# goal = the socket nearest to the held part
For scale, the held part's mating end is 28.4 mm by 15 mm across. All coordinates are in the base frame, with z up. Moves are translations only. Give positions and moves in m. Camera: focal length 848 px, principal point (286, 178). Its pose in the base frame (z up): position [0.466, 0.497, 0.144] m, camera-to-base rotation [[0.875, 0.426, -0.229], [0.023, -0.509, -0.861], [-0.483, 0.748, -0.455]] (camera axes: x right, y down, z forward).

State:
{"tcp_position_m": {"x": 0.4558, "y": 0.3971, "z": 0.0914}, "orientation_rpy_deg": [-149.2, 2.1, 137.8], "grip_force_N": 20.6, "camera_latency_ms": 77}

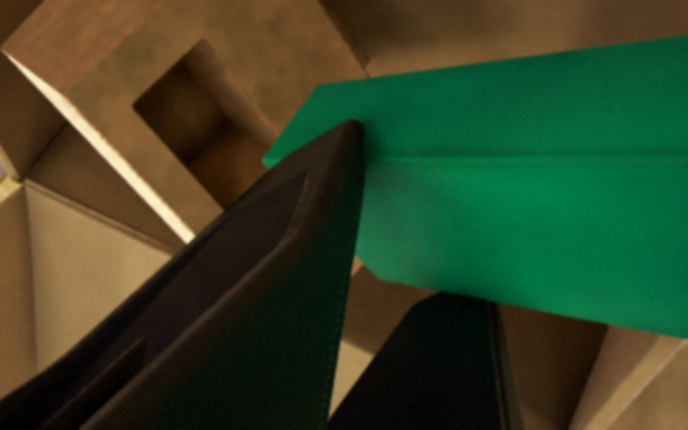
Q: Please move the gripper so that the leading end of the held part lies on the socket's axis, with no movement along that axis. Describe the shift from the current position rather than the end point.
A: {"x": -0.0038, "y": 0.0023, "z": 0.0041}
